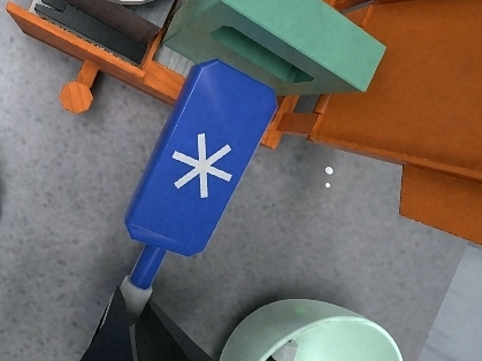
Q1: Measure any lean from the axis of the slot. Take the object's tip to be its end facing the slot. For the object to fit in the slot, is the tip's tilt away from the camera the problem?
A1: No
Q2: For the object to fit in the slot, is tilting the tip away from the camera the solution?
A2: Yes
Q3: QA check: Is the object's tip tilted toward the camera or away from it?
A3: The tip is tilted 6° toward the camera.
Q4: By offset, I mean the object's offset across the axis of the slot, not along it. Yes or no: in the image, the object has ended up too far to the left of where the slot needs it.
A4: Yes
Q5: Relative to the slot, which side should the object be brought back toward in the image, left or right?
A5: Right
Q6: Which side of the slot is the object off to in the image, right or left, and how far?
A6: Left, 4.5 mm
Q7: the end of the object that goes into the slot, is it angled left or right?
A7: right
